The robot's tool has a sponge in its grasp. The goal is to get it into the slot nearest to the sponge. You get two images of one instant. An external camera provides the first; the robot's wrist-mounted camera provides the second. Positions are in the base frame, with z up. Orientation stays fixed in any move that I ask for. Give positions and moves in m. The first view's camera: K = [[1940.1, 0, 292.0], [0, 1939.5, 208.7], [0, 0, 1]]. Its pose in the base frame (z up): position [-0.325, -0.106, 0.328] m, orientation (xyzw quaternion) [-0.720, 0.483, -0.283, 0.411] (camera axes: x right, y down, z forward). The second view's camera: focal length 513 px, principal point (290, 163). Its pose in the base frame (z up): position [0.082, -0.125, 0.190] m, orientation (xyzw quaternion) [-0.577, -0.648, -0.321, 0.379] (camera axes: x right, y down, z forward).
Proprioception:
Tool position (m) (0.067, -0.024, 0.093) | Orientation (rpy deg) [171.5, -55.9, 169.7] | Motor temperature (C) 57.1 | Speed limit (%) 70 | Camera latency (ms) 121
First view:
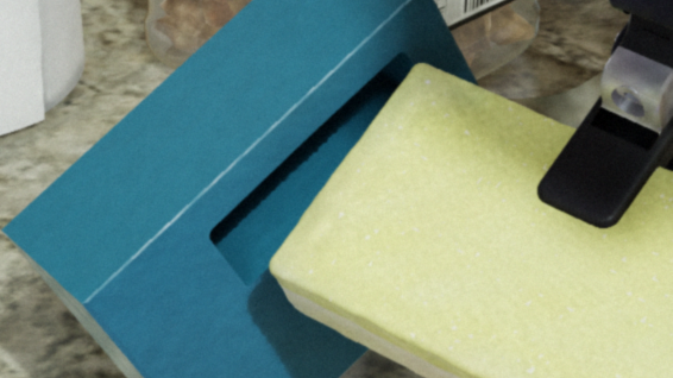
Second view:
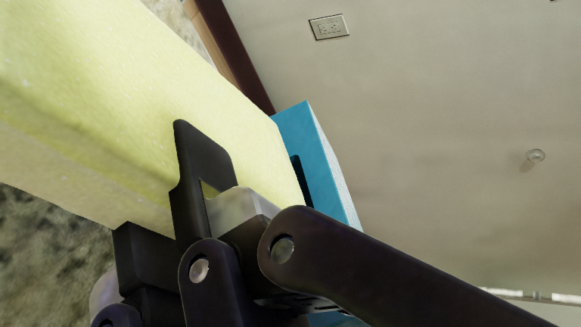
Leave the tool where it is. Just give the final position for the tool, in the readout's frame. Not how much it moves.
(0.067, -0.024, 0.093)
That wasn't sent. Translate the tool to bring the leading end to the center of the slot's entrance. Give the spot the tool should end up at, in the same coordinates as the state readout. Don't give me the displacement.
(0.073, -0.014, 0.091)
